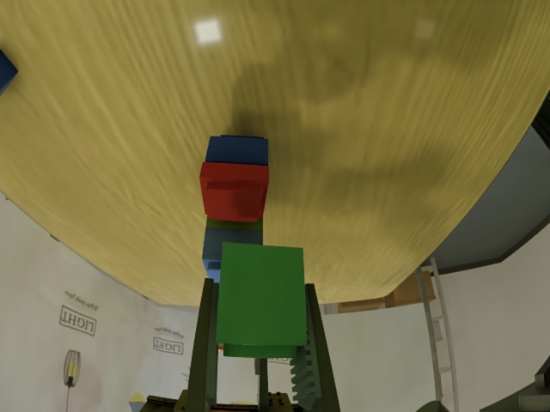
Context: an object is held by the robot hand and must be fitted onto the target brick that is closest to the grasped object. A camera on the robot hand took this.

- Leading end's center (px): x=258, y=259
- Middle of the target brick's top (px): x=233, y=207
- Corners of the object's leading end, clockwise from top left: x=223, y=241, x=303, y=247, x=286, y=272, x=223, y=267
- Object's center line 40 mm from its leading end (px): x=257, y=349
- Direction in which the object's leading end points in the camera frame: [0.00, -0.84, 0.54]

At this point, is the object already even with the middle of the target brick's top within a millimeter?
No
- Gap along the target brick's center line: 26 mm
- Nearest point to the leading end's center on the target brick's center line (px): x=229, y=256
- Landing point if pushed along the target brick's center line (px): x=259, y=210

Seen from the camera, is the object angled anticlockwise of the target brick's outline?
No

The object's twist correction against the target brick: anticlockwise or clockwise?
The twist correction is anticlockwise.

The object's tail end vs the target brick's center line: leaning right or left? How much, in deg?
Left, 1 degree

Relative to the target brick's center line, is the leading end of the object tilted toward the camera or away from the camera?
Toward

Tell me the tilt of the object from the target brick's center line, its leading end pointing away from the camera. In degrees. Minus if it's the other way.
-2

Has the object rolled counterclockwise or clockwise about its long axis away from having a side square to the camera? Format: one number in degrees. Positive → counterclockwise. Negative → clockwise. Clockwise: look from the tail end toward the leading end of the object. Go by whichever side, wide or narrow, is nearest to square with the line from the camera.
-6
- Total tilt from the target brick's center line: 2 degrees
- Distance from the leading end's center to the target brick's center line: 13 mm
